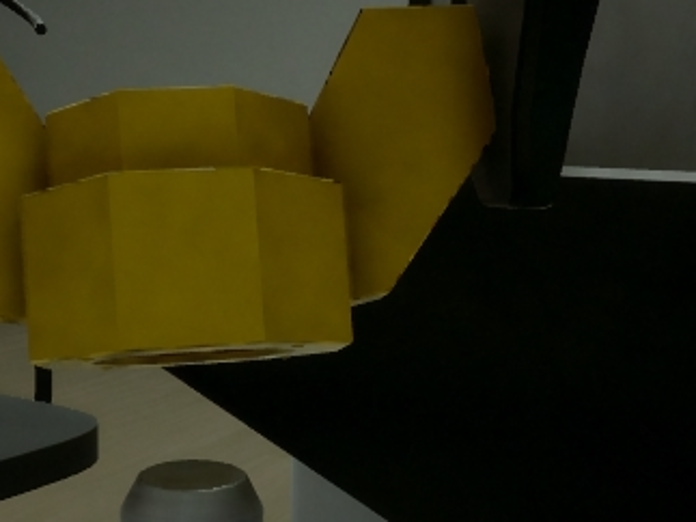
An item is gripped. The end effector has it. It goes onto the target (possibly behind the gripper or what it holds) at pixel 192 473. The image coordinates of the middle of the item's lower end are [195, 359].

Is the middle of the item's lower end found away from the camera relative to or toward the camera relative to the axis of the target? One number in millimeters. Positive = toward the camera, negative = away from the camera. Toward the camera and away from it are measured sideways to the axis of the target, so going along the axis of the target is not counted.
-2.9

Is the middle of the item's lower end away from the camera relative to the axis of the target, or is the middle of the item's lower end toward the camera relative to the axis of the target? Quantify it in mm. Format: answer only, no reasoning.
Away, 2.9 mm

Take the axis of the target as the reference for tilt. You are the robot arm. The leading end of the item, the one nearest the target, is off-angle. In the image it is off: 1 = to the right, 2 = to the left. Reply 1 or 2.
1

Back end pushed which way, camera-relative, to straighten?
Toward the camera.

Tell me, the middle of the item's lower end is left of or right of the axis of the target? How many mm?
Right, 0.2 mm

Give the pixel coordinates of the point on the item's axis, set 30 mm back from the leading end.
[177, 95]

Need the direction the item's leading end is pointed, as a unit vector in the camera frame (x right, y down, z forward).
[0.07, 1.00, -0.04]

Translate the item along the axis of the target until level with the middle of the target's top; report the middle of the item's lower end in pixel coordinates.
[194, 466]
